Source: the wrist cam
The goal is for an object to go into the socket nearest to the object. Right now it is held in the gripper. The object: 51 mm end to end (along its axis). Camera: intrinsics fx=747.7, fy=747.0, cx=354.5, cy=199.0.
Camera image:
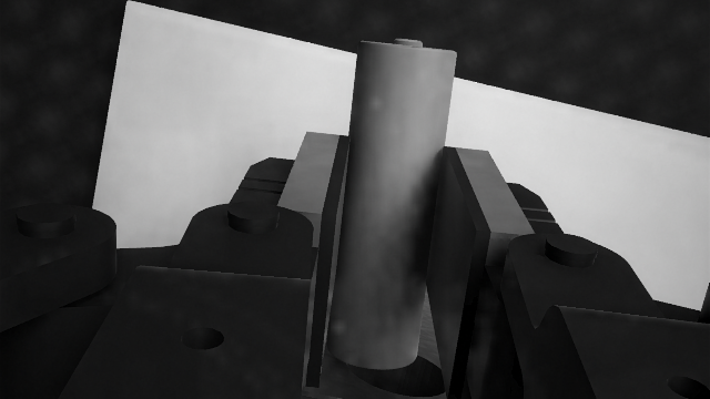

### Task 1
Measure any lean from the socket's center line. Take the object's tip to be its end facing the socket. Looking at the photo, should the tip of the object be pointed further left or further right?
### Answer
It should be pointed further left.
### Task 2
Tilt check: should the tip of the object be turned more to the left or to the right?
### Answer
left
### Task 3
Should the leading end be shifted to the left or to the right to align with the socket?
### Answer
Right
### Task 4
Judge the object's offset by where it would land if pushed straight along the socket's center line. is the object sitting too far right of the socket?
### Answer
no
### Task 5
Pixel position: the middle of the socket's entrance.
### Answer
(397, 369)
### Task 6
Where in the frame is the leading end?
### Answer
(371, 352)
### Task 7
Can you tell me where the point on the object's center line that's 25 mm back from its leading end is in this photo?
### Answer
(388, 206)
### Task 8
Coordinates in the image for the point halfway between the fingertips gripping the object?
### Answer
(389, 217)
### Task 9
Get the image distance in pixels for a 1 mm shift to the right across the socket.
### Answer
6.1
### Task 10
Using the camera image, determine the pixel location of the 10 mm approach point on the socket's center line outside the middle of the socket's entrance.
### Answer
(411, 313)
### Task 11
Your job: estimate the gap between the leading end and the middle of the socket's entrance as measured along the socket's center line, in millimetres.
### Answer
1.6
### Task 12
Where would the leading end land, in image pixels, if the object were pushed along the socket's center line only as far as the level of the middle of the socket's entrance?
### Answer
(369, 361)
